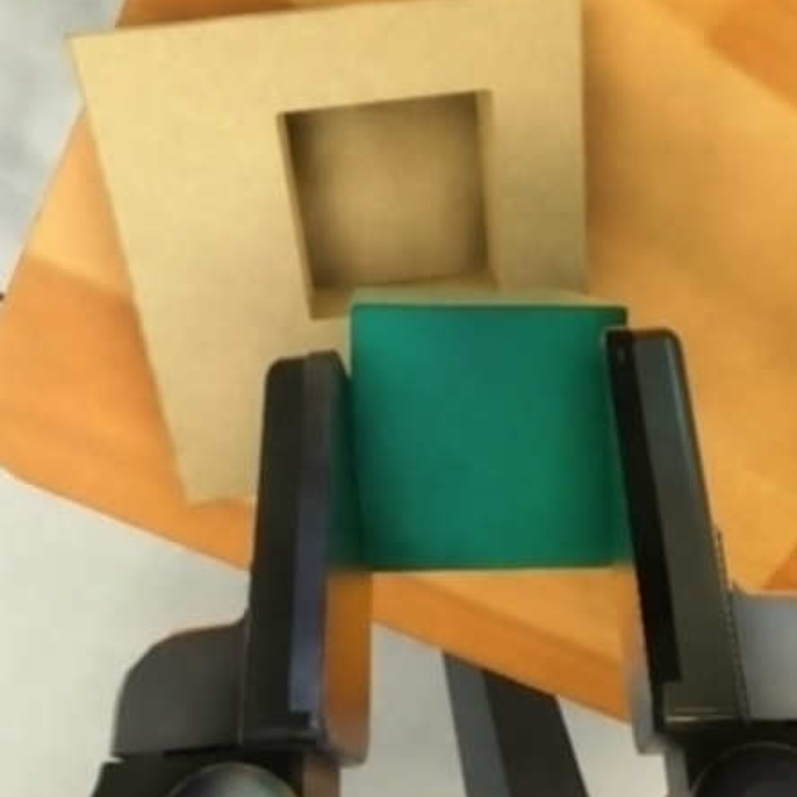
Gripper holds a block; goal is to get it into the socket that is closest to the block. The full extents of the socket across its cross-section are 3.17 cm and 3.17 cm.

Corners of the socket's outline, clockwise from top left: [274, 112], [492, 88], [506, 296], [309, 321]

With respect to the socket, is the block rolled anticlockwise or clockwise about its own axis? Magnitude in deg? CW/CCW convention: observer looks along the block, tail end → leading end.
8° clockwise

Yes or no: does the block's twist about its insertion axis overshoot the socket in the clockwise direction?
Yes
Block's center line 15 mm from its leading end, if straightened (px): [474, 441]
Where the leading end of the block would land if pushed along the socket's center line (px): [441, 337]

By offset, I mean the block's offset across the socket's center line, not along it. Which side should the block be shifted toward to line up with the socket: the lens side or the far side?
the lens side

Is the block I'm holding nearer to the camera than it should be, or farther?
It's farther than it should be.
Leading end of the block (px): [459, 393]

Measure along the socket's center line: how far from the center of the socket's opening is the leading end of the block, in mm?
Unclear from nearly end-on: roughly 17 to 31 mm. A look from the side would settle it.
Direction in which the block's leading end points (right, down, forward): [-0.09, -0.20, 0.98]
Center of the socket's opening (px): [397, 209]

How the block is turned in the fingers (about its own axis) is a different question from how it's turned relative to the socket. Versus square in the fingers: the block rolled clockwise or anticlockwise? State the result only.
Clockwise

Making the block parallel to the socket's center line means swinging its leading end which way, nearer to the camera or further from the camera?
Nearer

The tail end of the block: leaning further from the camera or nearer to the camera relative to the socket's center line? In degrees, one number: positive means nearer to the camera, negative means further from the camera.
+12
